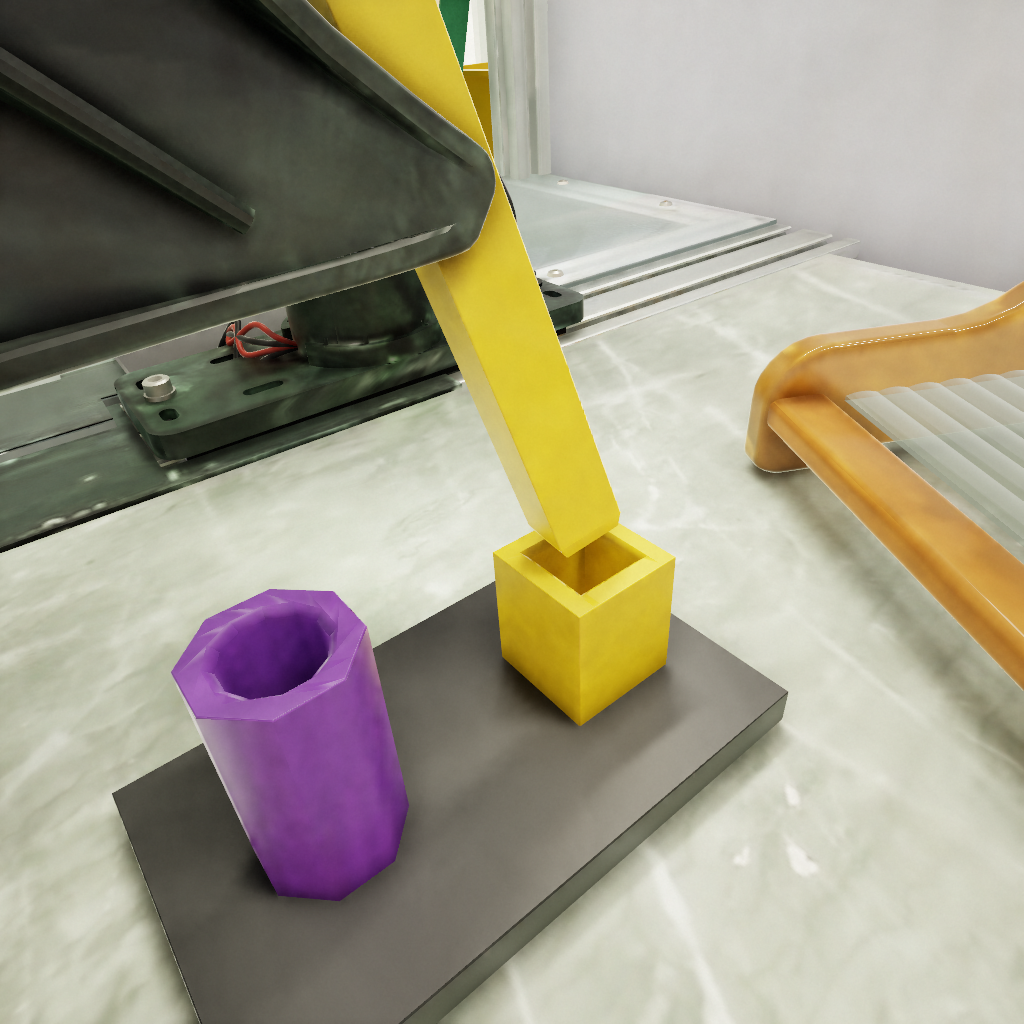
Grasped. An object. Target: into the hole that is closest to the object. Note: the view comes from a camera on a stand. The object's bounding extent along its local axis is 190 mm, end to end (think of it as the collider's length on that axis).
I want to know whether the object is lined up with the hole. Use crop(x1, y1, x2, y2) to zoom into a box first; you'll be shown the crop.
crop(460, 310, 790, 640)
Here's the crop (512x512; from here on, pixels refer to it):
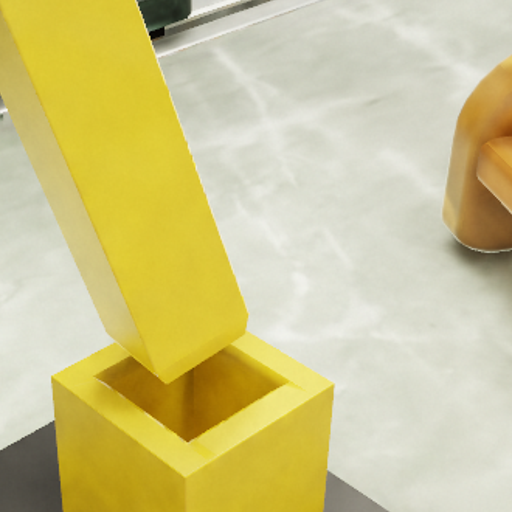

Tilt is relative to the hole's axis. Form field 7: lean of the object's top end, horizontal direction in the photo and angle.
Left, 17.9°

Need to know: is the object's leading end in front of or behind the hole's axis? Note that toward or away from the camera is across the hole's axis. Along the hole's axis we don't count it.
Behind

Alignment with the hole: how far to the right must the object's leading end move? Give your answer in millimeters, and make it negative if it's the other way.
+1

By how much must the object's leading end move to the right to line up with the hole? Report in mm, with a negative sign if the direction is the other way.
+1

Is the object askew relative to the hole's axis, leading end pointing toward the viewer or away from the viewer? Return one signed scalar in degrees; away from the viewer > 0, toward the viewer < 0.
-1.4

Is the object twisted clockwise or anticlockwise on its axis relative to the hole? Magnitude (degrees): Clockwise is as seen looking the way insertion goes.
Clockwise, 11.1 degrees

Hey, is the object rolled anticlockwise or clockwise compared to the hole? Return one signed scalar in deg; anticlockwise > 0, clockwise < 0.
-11.1

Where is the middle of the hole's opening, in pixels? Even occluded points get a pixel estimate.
(190, 378)

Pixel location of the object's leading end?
(183, 342)

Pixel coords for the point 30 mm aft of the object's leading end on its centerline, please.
(101, 139)

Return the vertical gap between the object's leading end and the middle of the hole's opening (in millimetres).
4 mm

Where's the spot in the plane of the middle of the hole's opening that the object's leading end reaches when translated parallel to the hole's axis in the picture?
(183, 370)
